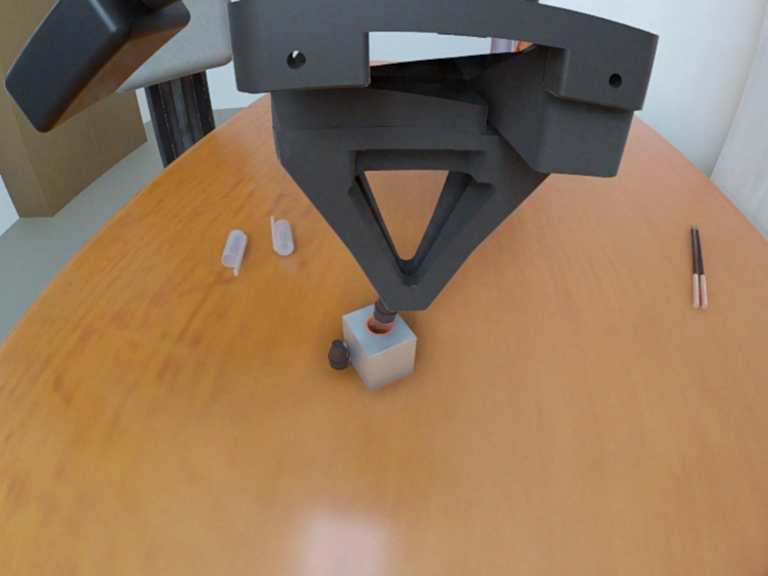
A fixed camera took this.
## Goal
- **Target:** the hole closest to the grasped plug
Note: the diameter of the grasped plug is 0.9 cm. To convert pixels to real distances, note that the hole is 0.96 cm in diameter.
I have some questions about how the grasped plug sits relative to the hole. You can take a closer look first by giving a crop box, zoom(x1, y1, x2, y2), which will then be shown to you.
zoom(310, 270, 410, 370)
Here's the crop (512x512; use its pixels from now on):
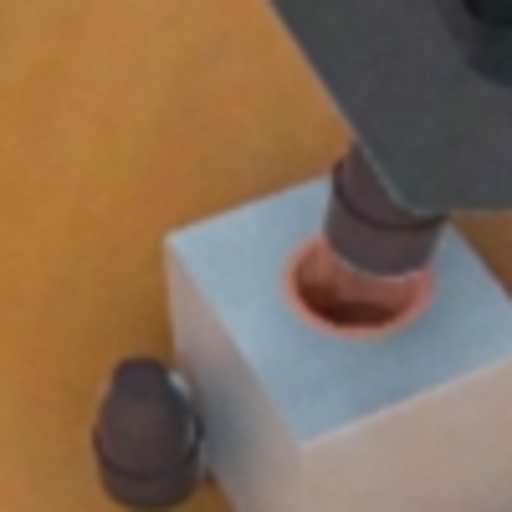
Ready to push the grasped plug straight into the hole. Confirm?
No. Swing the grasped plug's top 10° left, pivoting on its lower end. Shift the grasped plug 1.6 mm left. Then push it straight in.
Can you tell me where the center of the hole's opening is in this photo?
[358, 279]
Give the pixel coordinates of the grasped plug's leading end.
[379, 240]
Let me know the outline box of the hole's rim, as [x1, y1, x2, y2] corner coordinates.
[293, 232, 423, 328]
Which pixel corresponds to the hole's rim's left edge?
[292, 279]
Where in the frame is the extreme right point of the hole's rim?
[423, 280]
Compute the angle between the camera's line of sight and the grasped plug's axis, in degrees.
45°
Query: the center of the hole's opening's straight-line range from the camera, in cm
15.1 cm
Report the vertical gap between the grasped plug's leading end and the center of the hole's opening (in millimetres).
4.2 mm
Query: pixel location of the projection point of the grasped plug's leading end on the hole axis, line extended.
[358, 241]
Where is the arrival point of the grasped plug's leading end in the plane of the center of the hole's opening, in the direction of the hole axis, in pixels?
[379, 278]
